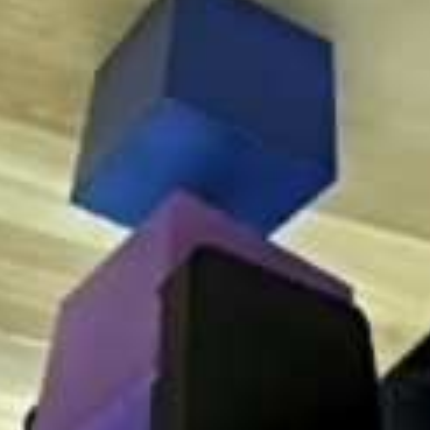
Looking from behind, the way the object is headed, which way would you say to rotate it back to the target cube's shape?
Counterclockwise.
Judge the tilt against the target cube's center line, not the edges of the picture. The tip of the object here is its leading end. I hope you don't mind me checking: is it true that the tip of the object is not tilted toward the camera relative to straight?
Yes
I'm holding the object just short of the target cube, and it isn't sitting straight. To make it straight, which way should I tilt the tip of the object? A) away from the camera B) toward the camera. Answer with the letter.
B
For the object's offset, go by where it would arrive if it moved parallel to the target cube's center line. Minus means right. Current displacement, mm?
-2 mm
